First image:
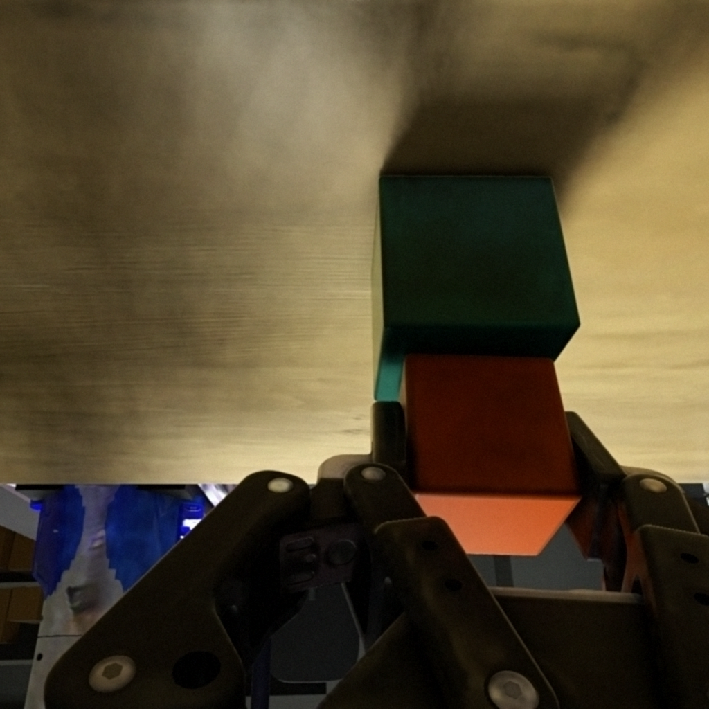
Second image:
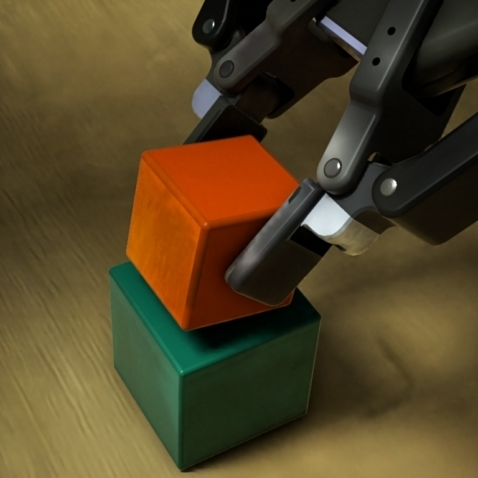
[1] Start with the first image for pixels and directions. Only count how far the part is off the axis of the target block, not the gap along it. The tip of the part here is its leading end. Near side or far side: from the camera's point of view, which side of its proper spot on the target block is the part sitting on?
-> Far side
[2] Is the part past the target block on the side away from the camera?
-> Yes
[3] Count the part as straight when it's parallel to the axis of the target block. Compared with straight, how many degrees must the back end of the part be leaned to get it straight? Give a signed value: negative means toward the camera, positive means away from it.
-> +11°
